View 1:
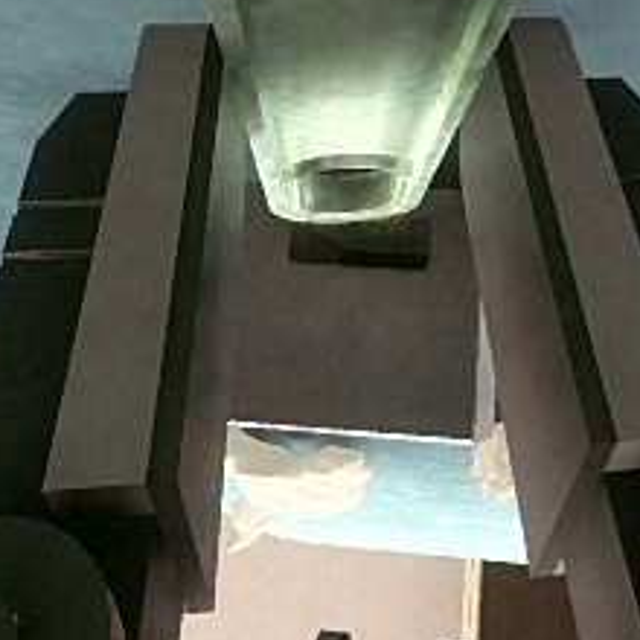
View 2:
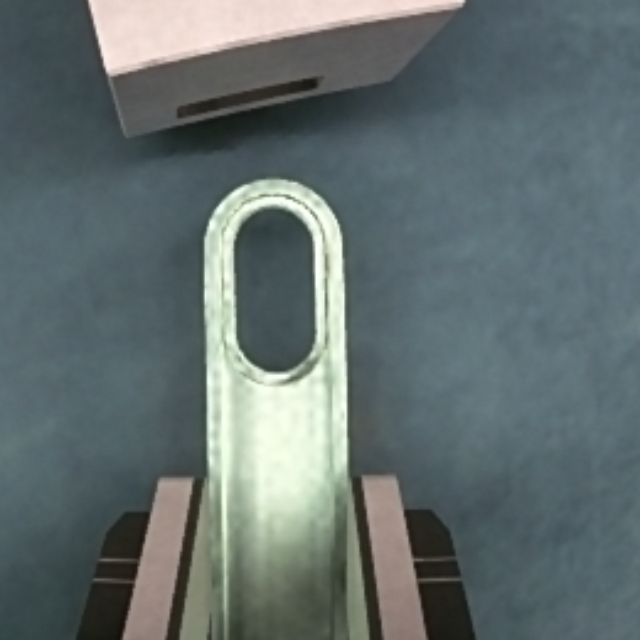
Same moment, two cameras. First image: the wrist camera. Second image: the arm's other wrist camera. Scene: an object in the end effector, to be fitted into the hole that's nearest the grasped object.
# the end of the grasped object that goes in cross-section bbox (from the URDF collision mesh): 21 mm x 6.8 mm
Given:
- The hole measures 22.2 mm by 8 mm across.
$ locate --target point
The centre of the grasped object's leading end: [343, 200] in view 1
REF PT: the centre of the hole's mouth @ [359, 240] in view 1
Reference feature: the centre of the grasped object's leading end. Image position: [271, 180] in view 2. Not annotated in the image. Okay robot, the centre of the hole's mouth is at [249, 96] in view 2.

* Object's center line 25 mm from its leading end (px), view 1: [348, 153]
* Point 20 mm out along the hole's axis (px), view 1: [333, 214]
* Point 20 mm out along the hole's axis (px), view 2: [283, 226]
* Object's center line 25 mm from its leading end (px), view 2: [275, 346]
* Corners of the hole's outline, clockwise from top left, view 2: [176, 106], [326, 74], [317, 88], [176, 119]
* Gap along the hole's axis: 12.6 mm
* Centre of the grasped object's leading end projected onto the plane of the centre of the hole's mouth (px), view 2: [250, 101]
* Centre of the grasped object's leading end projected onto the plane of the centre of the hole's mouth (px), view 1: [359, 217]

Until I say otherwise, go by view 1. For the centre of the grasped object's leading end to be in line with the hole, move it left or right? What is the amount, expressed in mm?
0.2 mm right

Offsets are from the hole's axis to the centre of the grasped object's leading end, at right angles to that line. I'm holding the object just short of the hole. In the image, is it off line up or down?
up

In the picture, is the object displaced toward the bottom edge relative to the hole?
No

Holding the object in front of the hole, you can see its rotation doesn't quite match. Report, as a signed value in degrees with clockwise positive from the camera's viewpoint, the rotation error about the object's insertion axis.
-8.0 degrees

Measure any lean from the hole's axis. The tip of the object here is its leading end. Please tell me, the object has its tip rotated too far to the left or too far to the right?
Too far to the left.
